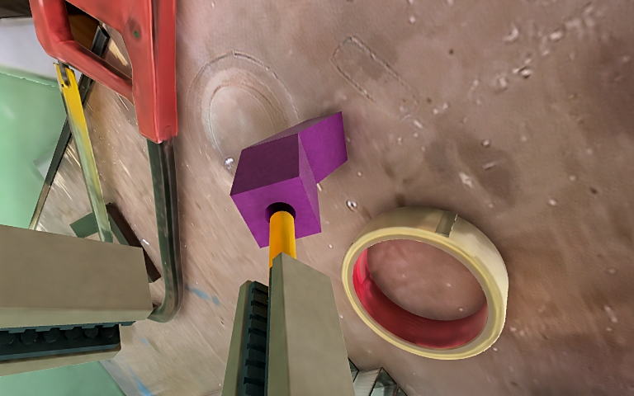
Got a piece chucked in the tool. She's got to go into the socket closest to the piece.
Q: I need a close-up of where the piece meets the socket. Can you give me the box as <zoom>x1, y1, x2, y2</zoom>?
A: <zoom>220, 170, 320, 270</zoom>
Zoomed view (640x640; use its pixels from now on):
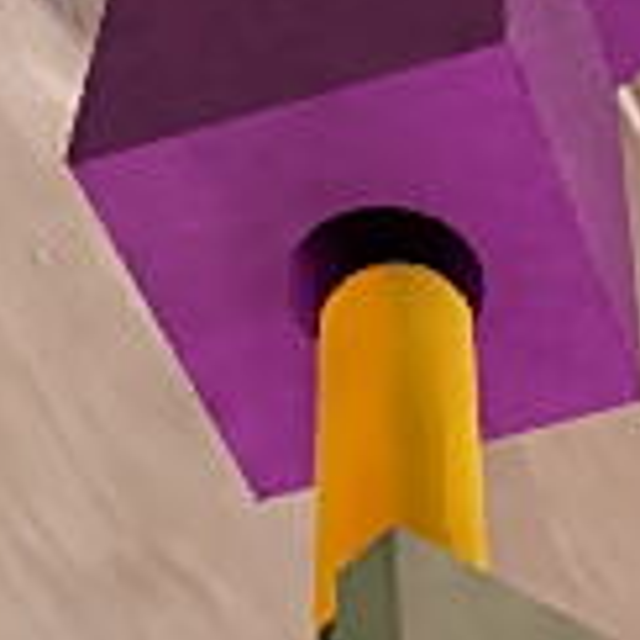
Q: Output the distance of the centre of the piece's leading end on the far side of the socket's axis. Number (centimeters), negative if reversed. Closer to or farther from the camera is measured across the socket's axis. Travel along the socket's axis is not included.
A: -0.34
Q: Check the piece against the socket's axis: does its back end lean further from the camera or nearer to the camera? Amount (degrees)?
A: further, 3°
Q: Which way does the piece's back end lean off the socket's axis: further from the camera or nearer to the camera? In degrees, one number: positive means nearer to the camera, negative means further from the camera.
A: -3
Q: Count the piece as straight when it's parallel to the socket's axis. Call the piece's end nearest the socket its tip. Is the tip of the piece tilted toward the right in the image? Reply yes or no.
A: no
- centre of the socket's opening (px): (384, 287)
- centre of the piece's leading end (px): (395, 295)
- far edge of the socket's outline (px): (381, 364)
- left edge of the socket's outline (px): (282, 283)
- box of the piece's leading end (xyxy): [330, 246, 460, 342]
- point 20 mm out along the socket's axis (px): (373, 513)
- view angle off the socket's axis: 39°
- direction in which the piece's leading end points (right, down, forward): [-0.10, -0.64, 0.77]
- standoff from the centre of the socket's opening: 0.49 cm
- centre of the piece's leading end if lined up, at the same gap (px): (382, 337)
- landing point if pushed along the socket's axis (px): (397, 245)
